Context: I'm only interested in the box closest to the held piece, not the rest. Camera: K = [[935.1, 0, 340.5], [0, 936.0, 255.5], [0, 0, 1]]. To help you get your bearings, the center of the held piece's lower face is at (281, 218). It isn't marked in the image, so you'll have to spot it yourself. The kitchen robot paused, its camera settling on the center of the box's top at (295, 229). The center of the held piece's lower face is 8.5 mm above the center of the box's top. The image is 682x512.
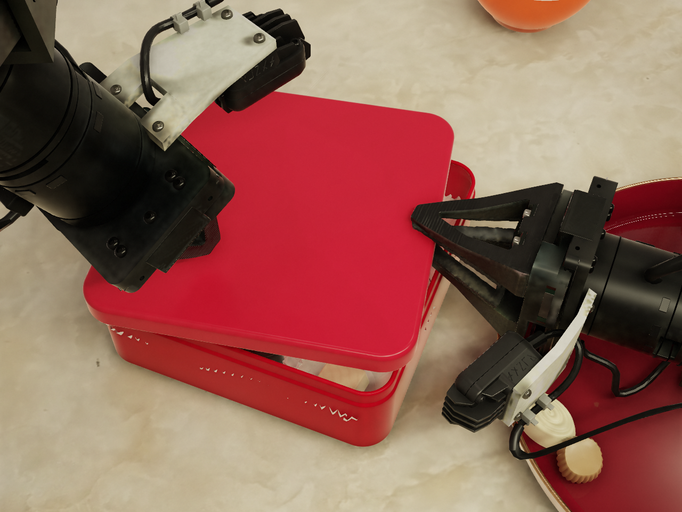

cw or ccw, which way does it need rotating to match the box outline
cw

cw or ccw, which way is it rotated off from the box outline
ccw

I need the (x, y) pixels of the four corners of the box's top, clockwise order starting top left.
(225, 93), (482, 168), (384, 404), (85, 297)

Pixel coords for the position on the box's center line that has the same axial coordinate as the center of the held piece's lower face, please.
(294, 220)

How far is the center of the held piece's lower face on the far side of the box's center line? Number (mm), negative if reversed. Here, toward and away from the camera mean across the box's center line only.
2.0

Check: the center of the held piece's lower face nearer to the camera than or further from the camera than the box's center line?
further

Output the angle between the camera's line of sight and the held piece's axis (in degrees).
40.0

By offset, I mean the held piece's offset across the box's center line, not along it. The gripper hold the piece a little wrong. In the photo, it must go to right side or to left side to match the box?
Right side

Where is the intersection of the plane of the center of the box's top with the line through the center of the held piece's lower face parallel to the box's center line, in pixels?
(282, 227)
